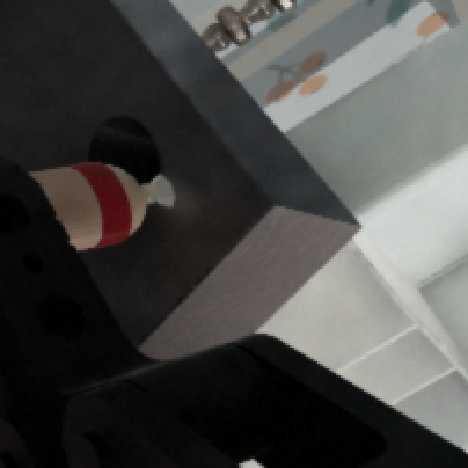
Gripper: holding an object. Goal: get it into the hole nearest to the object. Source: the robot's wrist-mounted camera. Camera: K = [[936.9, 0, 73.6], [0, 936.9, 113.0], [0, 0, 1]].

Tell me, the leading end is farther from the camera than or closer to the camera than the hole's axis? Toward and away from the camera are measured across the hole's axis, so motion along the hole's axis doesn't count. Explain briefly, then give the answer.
Leading end at (164, 190), hole at (122, 163)
Gap along the axis ≈ 1.0 mm
Pushed straight in, it lands at (167, 191)
Its miss has a component of 50.3 px closer to the camera
Scale that way ≈ 4.24 px/mm
Offset = 50.3 / 4.24 = 11.9 mm
Answer: Closer
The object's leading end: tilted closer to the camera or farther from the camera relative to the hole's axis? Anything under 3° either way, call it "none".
Closer
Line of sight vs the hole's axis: 42°
